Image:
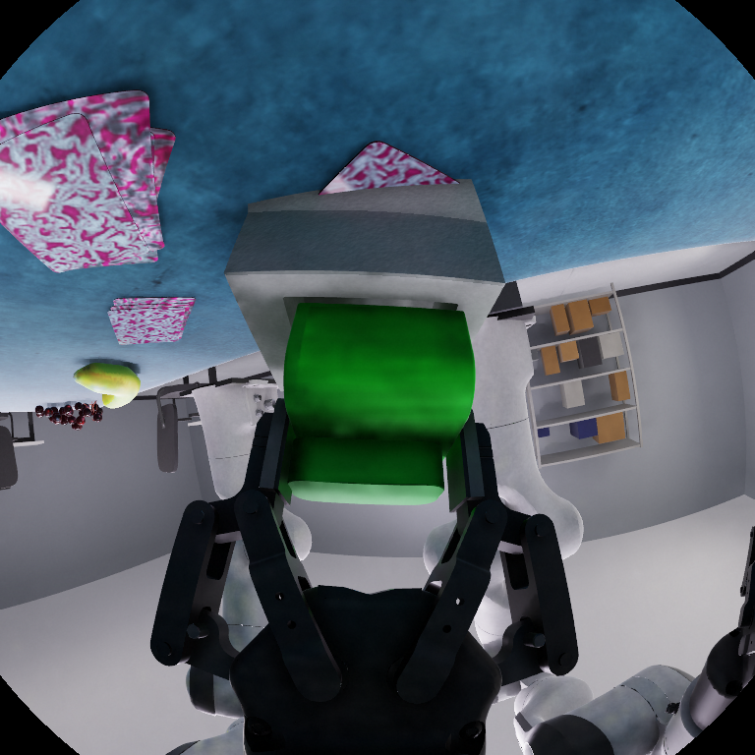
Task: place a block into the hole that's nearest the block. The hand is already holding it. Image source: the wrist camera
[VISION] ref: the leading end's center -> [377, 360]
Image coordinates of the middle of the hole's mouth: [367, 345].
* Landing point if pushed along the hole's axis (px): [377, 345]
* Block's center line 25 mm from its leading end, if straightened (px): [377, 415]
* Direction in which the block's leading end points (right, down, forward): [0.02, -0.81, 0.59]
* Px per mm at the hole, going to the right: 2.3
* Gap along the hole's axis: 7.4 mm
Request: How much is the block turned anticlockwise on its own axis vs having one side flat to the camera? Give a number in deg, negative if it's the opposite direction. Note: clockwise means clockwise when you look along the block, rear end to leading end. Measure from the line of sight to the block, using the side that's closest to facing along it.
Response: -2
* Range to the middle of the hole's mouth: 14.5 cm
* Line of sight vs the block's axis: 51°
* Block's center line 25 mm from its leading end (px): [376, 410]
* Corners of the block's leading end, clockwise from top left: [297, 301], [465, 310], [433, 401], [314, 396]
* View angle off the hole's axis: 59°
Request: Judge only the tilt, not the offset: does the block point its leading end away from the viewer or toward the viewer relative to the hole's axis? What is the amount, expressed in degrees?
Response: 11° away
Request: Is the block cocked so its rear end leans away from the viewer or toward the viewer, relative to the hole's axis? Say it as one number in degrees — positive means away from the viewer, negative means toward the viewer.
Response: -11
